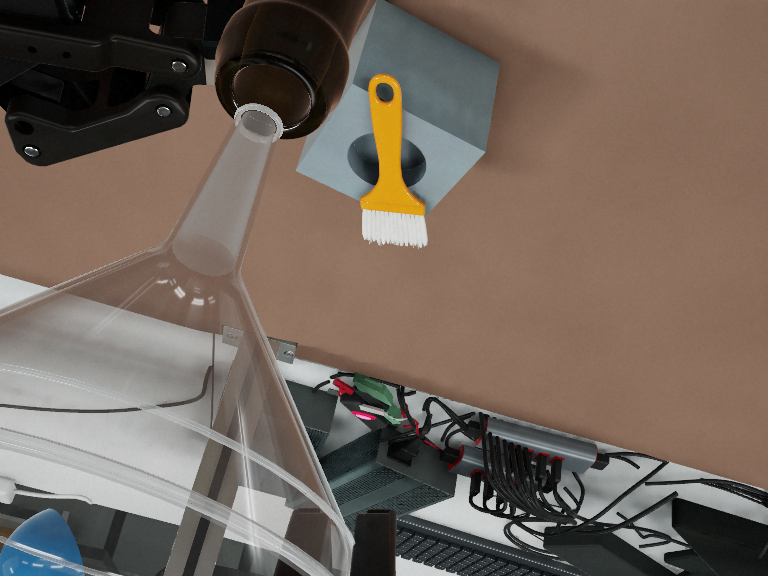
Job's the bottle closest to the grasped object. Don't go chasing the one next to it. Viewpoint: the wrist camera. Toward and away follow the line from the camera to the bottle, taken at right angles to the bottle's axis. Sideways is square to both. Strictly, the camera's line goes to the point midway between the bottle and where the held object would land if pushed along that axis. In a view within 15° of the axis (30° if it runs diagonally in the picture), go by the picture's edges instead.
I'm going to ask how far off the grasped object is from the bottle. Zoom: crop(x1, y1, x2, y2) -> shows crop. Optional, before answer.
crop(150, 0, 410, 260)
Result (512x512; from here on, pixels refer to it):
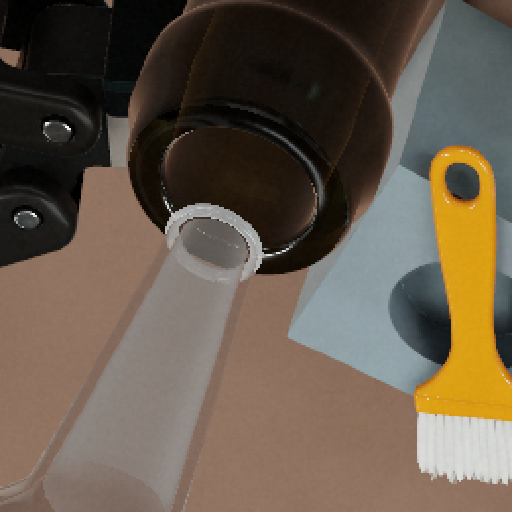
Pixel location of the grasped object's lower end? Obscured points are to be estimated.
(216, 239)
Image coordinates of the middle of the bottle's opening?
(237, 193)
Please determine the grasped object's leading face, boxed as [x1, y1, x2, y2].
[168, 200, 264, 276]
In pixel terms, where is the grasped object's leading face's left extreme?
(169, 218)
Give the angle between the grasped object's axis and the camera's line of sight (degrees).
47
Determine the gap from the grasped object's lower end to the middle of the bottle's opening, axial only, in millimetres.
6
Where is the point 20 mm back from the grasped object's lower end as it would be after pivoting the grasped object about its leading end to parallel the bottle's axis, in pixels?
(171, 357)
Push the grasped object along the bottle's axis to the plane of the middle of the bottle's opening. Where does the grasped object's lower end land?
(227, 208)
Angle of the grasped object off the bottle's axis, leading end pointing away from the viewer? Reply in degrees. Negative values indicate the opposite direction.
1
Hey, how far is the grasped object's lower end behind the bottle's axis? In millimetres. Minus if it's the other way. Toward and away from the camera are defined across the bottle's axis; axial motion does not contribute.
3
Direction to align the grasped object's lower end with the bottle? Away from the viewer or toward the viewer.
toward
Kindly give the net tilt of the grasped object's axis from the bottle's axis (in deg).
2
